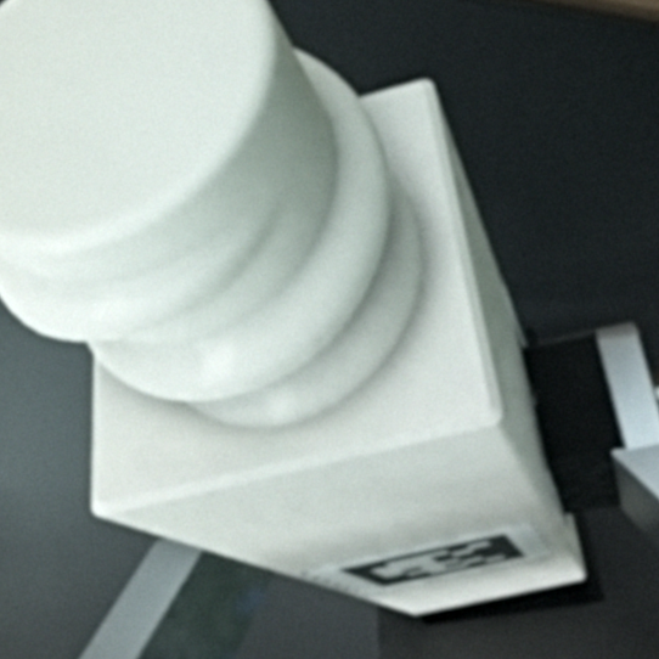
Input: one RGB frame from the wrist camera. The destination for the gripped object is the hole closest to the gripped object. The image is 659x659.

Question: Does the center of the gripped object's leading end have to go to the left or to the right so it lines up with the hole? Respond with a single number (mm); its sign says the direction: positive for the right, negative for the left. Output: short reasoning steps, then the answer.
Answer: Leading end at (481, 507), hole at (499, 525)
Gap along the axis ≈ 8.1 mm
Pushed straight in, it lands at (482, 525)
Its miss has a component of 17.1 px to the left
Scale that way ≈ 5.24 px/mm
Offset = 17.1 / 5.24 = 3.3 mm
Answer: 3.3
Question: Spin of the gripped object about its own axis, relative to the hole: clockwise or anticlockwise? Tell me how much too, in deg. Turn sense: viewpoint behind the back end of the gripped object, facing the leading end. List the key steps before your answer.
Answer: Across its leading end, its midline runs from (399, 525) to (565, 489)
Matched to the hole, that would run from (399, 523) to (566, 491)
So it's rolled about 2° anticlockwise
Answer: anticlockwise, 2 degrees
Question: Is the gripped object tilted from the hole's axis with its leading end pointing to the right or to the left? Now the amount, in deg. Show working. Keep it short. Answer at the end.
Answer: Leading end at (481, 507)
50 mm back along its center line: (418, 438)
If it were straight, that would be at (475, 360)
The difference has a component of 57.2 px to the left
At about 7.43 px/mm, that's 57.2 / 7.43 = 7.7 mm
Its back end leans asin(7.7 / 50) = 9° that way, so its leading end points to the right
Answer: right, 9 degrees
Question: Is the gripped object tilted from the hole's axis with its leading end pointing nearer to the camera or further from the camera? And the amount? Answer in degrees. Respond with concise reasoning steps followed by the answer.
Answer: Leading end at (481, 507)
50 mm back along its center line: (418, 438)
If it were straight, that would be at (475, 360)
The difference has a component of 70.2 px nearer to the camera
At about 6.5 px/mm, that's 70.2 / 6.5 = 10.8 mm
Its back end leans asin(10.8 / 50) = 12° that way, so its leading end points further from the camera
Answer: further, 12 degrees
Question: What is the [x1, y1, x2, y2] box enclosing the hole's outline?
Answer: [405, 436, 605, 626]
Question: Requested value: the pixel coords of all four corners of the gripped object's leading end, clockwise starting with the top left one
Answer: (388, 444), (546, 407), (586, 578), (412, 615)
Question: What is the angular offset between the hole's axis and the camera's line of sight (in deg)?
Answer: 22 degrees
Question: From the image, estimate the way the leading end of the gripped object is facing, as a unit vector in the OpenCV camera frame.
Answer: [0.21, 0.42, 0.88]
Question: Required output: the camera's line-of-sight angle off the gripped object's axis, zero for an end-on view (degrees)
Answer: 14 degrees
